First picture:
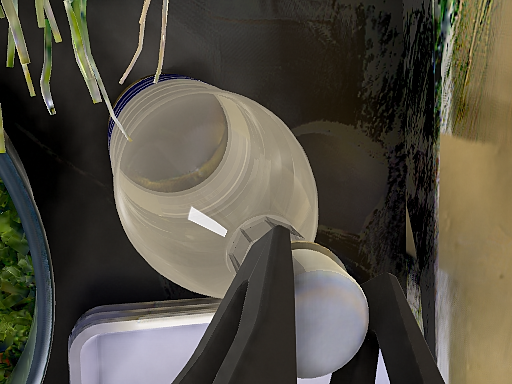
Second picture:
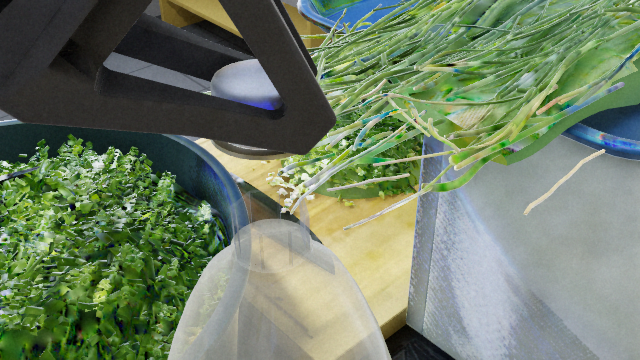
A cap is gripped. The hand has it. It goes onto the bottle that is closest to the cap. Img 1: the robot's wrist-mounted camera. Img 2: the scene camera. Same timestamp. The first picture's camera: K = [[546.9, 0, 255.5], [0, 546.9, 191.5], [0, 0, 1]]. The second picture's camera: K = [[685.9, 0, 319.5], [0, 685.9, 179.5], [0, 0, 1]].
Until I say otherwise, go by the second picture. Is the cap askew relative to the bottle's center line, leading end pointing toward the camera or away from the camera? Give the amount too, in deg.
4 deg toward
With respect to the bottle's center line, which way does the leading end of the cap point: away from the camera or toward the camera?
Toward
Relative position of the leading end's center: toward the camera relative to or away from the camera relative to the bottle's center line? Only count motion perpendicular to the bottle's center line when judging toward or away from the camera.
Away
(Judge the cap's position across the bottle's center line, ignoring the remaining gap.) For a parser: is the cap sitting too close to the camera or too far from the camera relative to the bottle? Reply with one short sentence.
It is too far from the camera.
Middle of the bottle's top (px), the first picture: [276, 267]
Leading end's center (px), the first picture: [293, 297]
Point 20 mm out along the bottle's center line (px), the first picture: [297, 293]
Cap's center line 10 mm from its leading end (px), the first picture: [304, 312]
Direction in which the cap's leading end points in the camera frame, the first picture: [-0.22, -0.21, 0.95]
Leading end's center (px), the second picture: [264, 132]
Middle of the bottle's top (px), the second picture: [269, 210]
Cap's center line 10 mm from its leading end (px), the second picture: [263, 102]
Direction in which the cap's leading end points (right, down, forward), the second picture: [-0.01, 0.85, 0.53]
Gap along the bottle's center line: 26.5 mm
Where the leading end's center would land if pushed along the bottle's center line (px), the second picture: [268, 202]
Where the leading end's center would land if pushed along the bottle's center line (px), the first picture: [266, 262]
